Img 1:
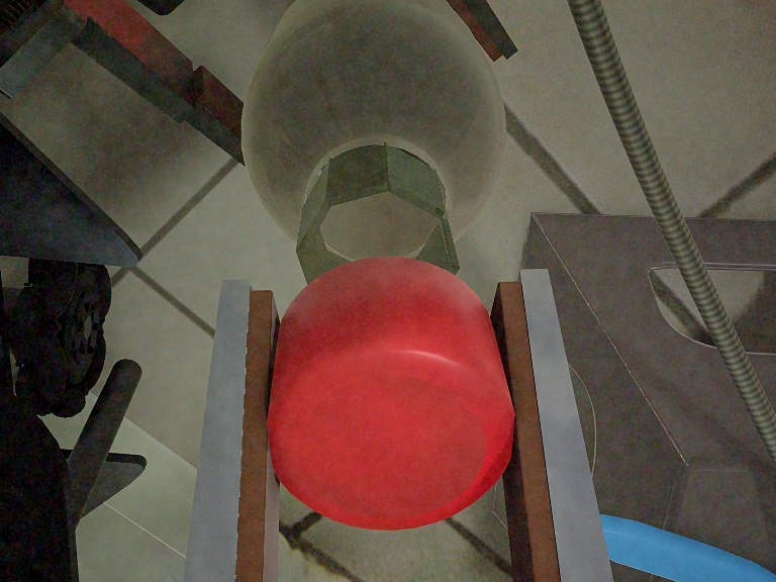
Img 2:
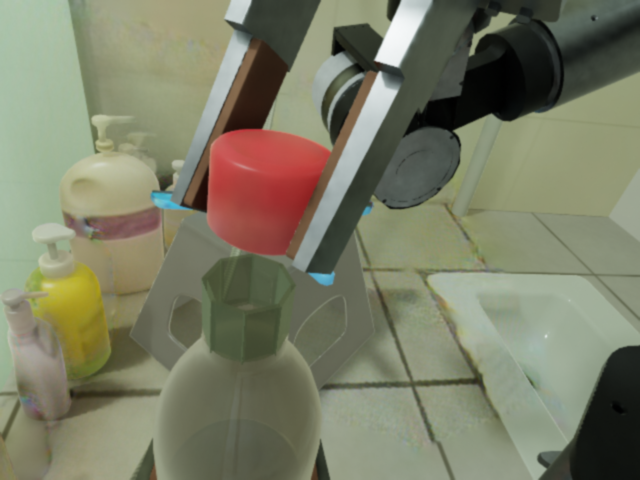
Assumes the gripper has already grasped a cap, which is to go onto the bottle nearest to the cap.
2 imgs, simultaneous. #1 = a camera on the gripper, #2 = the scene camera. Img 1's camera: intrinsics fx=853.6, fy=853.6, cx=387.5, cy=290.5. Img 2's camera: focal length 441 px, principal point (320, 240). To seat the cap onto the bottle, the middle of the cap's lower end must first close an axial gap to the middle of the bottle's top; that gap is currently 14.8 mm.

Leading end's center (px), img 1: (385, 343)
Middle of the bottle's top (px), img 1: (378, 260)
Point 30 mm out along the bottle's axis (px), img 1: (380, 363)
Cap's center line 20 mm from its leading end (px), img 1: (391, 435)
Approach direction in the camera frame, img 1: [-0.02, -0.47, 0.88]
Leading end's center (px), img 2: (266, 227)
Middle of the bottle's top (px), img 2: (249, 281)
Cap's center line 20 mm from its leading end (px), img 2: (275, 158)
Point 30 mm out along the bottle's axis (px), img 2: (257, 186)
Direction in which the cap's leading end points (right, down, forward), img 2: [-0.17, 0.85, 0.50]
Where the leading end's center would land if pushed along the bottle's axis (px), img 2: (261, 269)
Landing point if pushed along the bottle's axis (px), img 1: (384, 295)
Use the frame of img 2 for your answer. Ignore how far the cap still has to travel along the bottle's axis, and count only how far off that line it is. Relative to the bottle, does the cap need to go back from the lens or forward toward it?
Forward toward the lens, 5 mm.
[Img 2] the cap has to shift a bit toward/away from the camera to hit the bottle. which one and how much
toward, 5 mm
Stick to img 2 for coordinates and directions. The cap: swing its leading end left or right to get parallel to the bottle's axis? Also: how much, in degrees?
Right, 1 deg
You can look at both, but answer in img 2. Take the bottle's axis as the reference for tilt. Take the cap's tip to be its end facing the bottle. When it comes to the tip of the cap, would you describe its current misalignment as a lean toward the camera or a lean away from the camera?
Toward
